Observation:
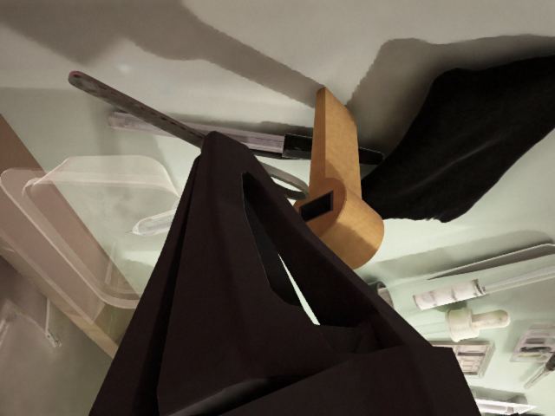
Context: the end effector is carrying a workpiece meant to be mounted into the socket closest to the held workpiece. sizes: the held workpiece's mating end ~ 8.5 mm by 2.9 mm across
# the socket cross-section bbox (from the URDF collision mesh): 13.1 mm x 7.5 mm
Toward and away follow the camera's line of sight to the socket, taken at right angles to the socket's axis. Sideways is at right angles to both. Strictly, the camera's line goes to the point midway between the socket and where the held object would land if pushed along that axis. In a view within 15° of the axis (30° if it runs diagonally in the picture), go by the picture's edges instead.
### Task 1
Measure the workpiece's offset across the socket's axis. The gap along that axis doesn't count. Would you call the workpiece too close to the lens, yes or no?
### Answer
No
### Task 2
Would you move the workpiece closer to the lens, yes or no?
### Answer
Yes
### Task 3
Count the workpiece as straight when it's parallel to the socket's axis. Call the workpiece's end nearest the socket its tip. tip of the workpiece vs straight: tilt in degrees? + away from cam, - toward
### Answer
+10°
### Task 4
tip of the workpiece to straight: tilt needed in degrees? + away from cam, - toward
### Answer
-10°
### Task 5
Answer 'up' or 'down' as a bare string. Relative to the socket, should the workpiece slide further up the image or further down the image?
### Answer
down
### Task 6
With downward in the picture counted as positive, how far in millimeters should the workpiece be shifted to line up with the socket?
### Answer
+1.4 mm
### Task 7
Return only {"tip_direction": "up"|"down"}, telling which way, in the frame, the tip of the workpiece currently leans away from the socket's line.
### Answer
{"tip_direction": "up"}
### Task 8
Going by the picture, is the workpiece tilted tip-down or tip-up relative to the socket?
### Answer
tip-up
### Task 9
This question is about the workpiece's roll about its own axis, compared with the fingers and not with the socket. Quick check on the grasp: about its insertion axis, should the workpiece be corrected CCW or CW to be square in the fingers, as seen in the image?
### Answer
CCW
